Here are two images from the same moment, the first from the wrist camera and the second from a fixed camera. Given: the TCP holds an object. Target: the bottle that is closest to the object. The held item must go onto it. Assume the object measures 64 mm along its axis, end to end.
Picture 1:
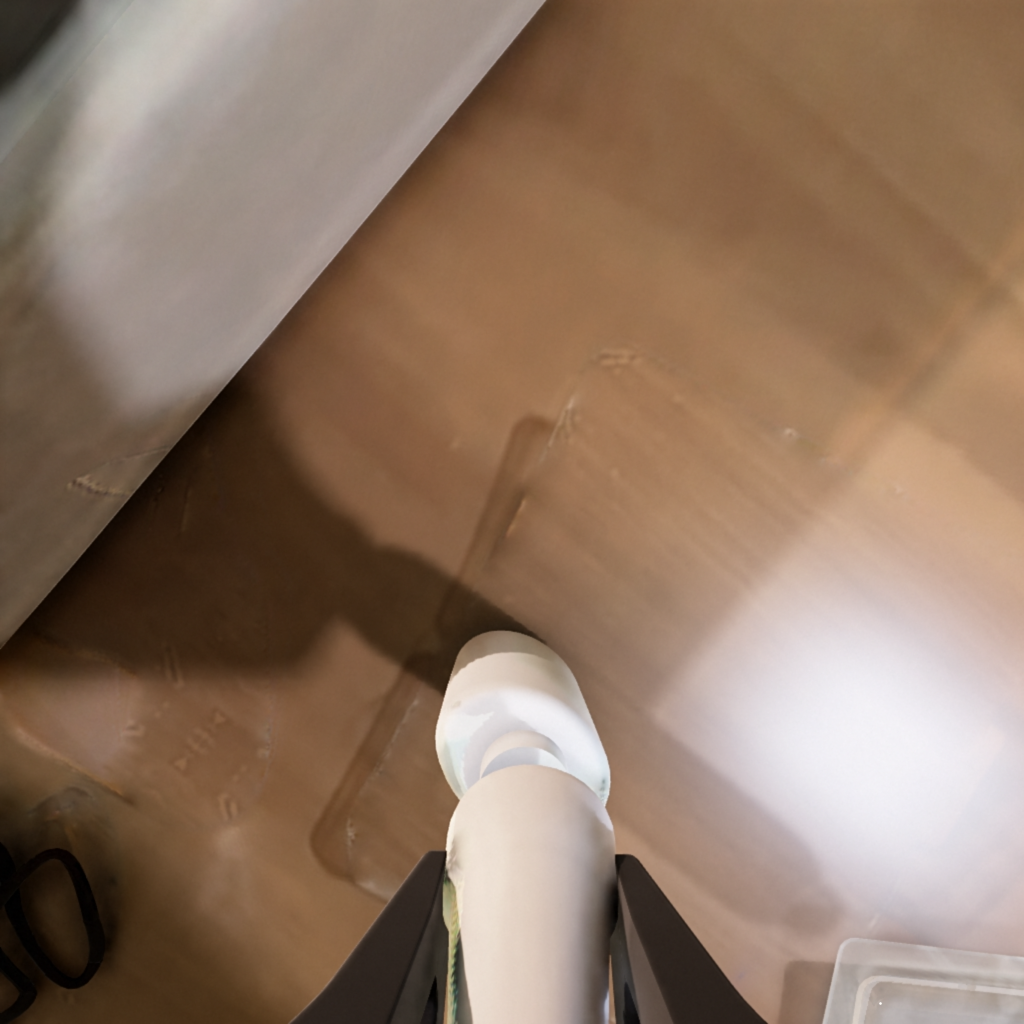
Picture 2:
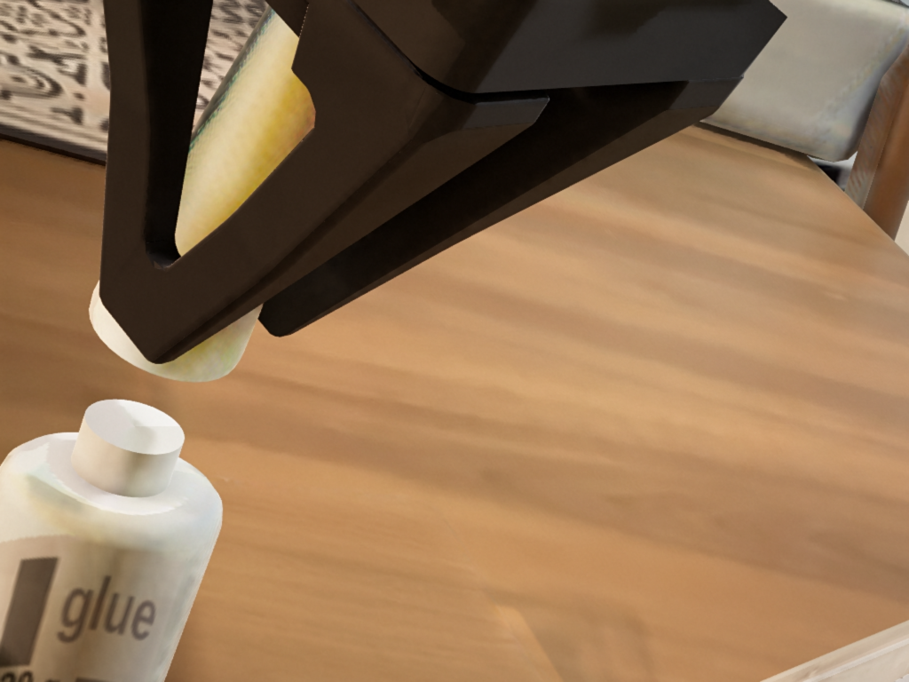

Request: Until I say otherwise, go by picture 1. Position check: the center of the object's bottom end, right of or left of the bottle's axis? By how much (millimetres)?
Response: 0.5 mm right

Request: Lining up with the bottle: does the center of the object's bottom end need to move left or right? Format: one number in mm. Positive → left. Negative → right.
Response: 0.5

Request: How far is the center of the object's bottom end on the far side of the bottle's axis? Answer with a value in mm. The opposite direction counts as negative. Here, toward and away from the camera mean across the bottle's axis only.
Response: -0.6

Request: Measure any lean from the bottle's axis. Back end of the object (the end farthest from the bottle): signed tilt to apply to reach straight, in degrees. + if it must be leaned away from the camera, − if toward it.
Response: -9°

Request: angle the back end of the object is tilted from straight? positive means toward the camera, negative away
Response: -9°

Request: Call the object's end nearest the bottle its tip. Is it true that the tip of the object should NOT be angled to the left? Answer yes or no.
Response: no
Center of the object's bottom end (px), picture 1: (531, 835)
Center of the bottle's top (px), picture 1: (525, 791)
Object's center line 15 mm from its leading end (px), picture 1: (529, 911)
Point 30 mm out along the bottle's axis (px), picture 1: (531, 891)
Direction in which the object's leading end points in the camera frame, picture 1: [0.05, -0.21, 0.98]
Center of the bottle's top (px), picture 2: (135, 426)
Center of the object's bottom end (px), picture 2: (164, 332)
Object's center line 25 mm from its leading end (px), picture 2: (225, 200)
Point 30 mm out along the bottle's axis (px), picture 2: (191, 255)
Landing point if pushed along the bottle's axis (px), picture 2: (134, 423)
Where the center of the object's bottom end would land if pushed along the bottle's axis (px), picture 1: (527, 787)
